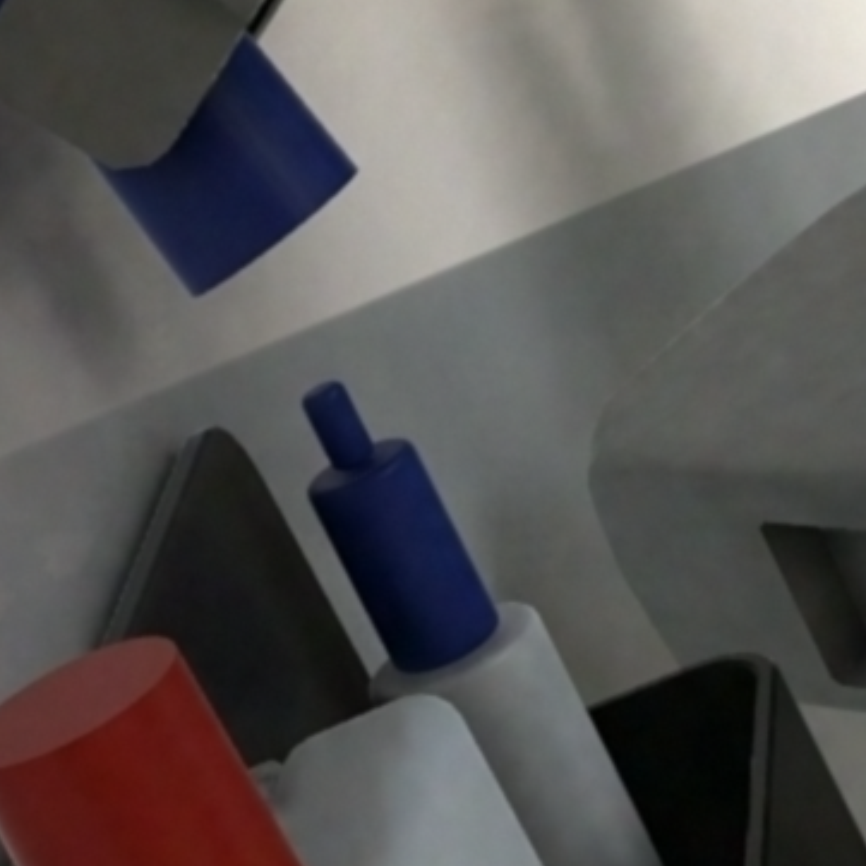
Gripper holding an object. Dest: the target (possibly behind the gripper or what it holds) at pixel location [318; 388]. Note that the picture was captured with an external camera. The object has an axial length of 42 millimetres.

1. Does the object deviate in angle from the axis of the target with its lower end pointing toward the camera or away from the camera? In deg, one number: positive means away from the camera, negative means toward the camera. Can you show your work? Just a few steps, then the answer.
If it were straight, the object would be seen about 77° from end-on
It's seen about 85° from end-on
Its upper end leans 85 - 77 = 8° away from the camera, so its lower end points toward the camera
Answer: -8
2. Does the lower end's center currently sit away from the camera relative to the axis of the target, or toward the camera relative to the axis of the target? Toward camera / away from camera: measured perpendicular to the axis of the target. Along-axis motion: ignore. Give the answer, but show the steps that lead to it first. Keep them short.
Lower end at [275, 233], target at [318, 388]
Gap along the axis ≈ 15.4 mm
Pushed straight on, it lands at [352, 380]
Its miss has a component of 8.6 px toward the camera
Scale that way ≈ 2.8 px/mm
Offset = 8.6 / 2.8 = 3.1 mm
Answer: toward
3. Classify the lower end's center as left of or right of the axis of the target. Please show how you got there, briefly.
Lower end at [275, 233], target at [318, 388]
Gap along the axis ≈ 15.4 mm
Pushed straight on, it lands at [352, 380]
Its miss has a component of 33.5 px right
Scale that way ≈ 10.95 px/mm
Offset = 33.5 / 10.95 = 3.1 mm
Answer: right
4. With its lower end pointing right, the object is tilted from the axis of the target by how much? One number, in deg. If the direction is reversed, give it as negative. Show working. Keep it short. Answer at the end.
Lower end at [275, 233]
10 mm back along its center line: [206, 144]
If it were straight, that would be at [223, 135]
The difference has a component of 19.8 px left
At about 11.21 px/mm, that's 19.8 / 11.21 = 1.8 mm
Its upper end leans asin(1.8 / 10) = 10° that way, so its lower end points right
Answer: 10
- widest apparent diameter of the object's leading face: 210 px
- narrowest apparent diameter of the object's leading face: 19 px
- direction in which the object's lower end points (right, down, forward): [0.59, 0.77, 0.21]
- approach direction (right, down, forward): [0.42, 0.84, 0.33]
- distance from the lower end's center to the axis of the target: 4.3 mm
